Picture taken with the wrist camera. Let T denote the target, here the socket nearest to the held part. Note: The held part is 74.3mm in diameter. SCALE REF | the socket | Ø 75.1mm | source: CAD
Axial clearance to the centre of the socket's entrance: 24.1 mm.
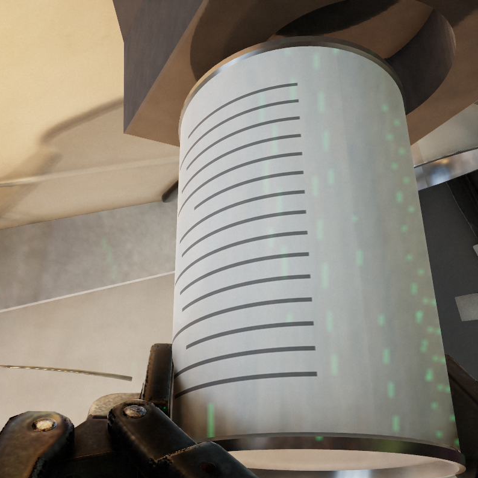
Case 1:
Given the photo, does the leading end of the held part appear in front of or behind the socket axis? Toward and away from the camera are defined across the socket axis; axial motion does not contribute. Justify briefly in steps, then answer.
Leading end at (287, 127), socket at (341, 82)
Gap along the axis ≈ 24.1 mm
Pushed straight in, it lands at (281, 69)
Its miss has a component of 26.6 px toward the viewer
Scale that way ≈ 1.85 px/mm
Offset = 26.6 / 1.85 = 14.4 mm
=> In front

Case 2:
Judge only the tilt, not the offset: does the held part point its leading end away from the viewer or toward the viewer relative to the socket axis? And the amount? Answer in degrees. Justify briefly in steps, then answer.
If it were straight, the held part would be seen about 55° from end-on
It's seen about 49° from end-on
Its rear end leans 55 - 49 = 6° toward the viewer, so its leading end points away from the viewer
=> 6° away

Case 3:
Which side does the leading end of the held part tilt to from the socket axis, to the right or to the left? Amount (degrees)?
2° right

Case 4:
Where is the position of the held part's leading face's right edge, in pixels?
(405, 105)

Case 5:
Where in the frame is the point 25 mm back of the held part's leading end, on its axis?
(290, 189)

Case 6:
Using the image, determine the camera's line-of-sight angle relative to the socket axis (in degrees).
52

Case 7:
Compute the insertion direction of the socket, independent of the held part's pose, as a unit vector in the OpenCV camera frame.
[-0.02, -0.95, 0.30]

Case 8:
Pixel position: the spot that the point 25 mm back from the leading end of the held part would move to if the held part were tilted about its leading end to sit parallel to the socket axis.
(294, 193)

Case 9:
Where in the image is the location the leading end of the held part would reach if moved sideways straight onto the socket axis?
(349, 139)
